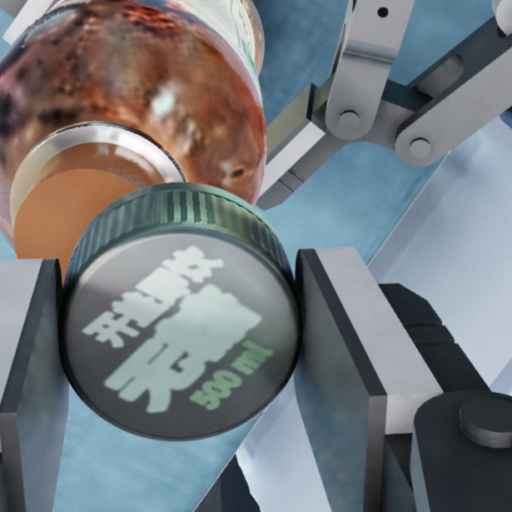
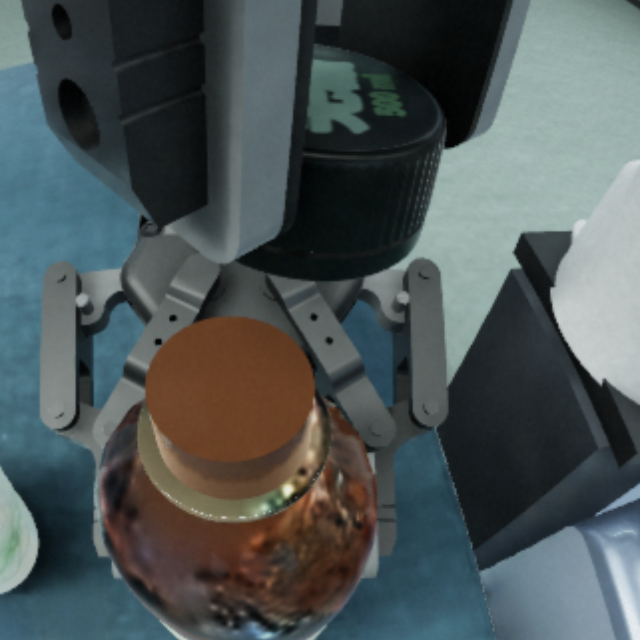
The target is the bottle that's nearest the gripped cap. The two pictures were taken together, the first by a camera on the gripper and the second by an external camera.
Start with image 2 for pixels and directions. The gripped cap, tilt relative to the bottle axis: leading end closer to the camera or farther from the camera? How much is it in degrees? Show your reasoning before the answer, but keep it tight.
Leading end at (303, 198)
10 mm back along its center line: (312, 131)
If it were straight, that would be at (309, 133)
The difference has a component of 2.5 px farther from the camera
At about 4.55 px/mm, that's 2.5 / 4.55 = 0.5 mm
Its back end leans asin(0.5 / 10) = 3° that way, so its leading end points closer to the camera
So: Closer, 3 deg
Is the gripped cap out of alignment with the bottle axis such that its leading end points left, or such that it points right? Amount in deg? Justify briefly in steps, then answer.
Leading end at (303, 198)
10 mm back along its center line: (312, 131)
If it were straight, that would be at (309, 133)
The difference has a component of 3.1 px right
At about 8.68 px/mm, that's 3.1 / 8.68 = 0.4 mm
Its back end leans asin(0.4 / 10) = 2° that way, so its leading end points left
So: Left, 2 deg
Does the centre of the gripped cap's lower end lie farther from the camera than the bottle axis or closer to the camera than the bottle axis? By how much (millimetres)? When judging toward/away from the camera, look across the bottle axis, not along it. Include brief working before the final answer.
Image 2: leading end at (303, 198), bottle at (229, 382)
Image 1: leading end at (178, 286), bottle at (89, 241)
Let g be the gap along the axis, d the offset away from image 2's camera, and s the offset to the right in image 2
s ≈ 8.8 mm
In image 2 it looks 23.0 mm out along the axis: 0.53 g + 0.84 d - 0.08 s = 23.0
In image 1 it looks 2.6 mm out along the axis: 0.41 g - 0.82 d + 0.4 s = 2.6
Solving: g = 24.0 mm, d = 13.1 mm
So: Farther, 13.1 mm
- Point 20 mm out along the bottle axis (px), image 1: (73, 295)
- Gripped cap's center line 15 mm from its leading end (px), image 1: (183, 338)
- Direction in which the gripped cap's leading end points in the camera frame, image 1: [-0.05, -0.34, 0.94]
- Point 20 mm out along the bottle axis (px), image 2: (227, 292)
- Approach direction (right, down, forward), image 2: [0.05, 0.50, 0.86]
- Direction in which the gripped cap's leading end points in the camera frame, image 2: [0.01, 0.55, 0.84]
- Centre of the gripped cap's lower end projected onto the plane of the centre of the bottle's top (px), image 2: (291, 316)
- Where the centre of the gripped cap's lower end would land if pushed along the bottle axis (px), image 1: (182, 221)
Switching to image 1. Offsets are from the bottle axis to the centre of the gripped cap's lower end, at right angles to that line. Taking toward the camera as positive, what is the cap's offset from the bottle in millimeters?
6.2 mm
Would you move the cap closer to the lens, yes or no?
No
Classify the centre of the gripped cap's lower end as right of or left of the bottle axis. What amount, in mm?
Right, 14.4 mm
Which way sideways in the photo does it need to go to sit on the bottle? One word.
left
